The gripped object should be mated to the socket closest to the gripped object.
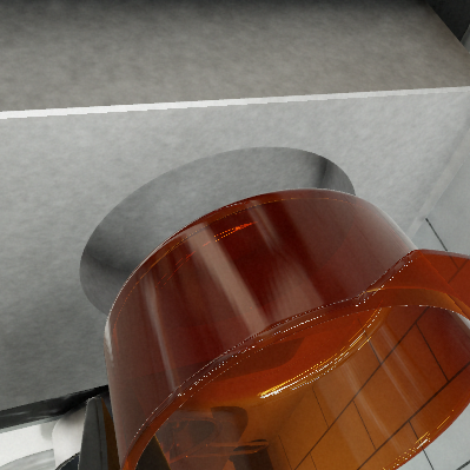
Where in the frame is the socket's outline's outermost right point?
(356, 201)
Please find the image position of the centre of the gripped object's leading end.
(263, 308)
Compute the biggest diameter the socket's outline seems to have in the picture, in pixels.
288 px
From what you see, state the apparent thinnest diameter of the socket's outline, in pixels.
160 px
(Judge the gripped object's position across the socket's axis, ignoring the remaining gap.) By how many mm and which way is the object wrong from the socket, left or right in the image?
3.3 mm right
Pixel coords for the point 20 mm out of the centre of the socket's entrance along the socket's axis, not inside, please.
(248, 306)
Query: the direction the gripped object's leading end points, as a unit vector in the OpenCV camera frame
[-0.38, -0.66, 0.65]
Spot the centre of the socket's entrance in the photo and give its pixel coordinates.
(227, 251)
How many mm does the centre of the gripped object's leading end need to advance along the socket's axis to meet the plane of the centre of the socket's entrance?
29.0 mm
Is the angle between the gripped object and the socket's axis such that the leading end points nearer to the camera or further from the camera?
further
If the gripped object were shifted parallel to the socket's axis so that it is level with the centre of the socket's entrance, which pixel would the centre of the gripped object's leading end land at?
(228, 223)
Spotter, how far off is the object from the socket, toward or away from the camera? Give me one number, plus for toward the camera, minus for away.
+13.3 mm
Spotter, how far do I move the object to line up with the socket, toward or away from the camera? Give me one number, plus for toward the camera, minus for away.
-13.3 mm
